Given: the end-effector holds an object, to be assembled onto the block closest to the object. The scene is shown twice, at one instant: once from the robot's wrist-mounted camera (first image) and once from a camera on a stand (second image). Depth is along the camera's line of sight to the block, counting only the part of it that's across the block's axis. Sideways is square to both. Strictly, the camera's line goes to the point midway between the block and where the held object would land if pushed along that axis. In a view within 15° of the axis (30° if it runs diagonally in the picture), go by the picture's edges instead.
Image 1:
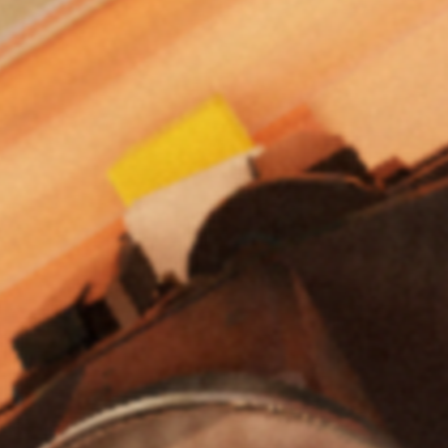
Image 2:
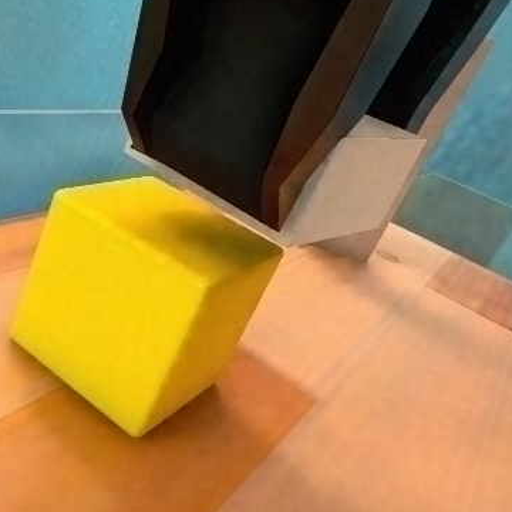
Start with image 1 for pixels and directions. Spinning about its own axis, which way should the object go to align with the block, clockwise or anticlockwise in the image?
It should go anticlockwise.
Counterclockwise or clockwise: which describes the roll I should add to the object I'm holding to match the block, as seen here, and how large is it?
Counterclockwise, 8°.
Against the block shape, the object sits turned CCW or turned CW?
CW
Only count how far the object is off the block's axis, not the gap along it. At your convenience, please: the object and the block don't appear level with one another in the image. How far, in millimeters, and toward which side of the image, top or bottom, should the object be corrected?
Toward the top, 6.9 mm
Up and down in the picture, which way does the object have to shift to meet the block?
Up
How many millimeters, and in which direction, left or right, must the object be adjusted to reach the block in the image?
6.0 mm, left
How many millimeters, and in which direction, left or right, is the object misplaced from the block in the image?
6.0 mm, right
